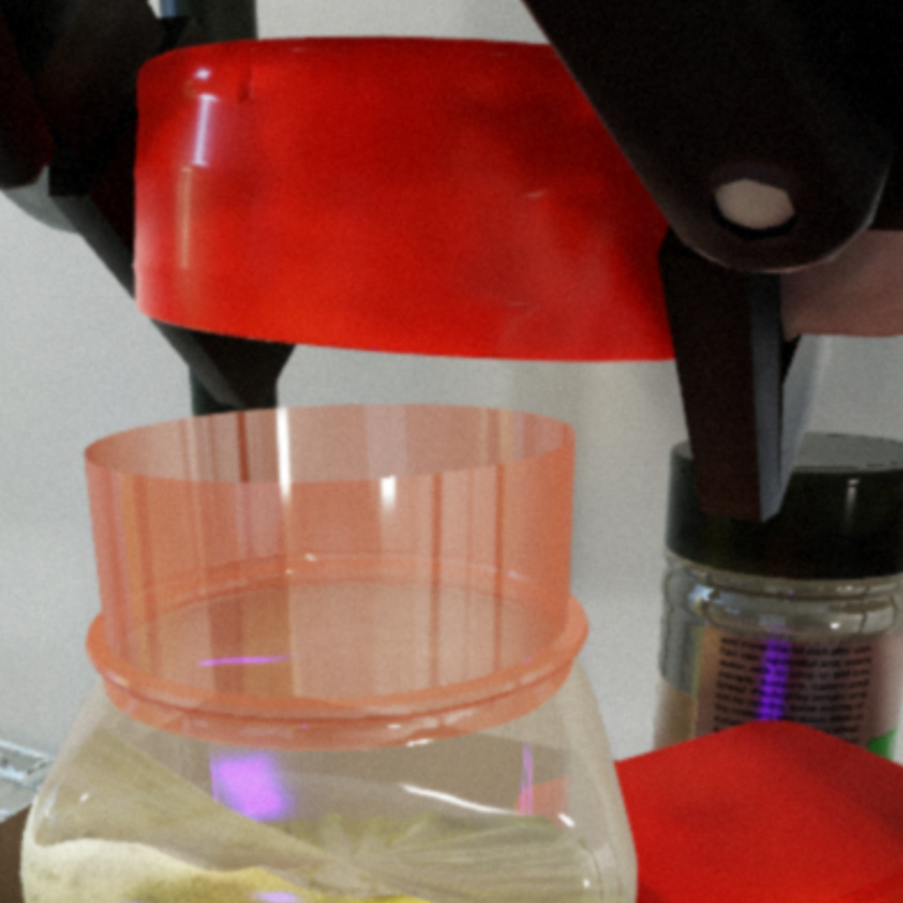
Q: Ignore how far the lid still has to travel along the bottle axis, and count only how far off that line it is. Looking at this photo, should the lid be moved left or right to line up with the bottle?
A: It should be moved left.

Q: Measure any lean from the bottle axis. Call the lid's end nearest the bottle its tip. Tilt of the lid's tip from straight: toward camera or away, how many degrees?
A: Away, 2°

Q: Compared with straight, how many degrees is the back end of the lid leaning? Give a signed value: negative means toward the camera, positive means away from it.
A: -2°

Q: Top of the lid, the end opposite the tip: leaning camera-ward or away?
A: Camera-ward

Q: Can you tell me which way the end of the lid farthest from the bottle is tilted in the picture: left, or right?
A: Right

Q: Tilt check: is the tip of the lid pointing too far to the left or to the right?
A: left
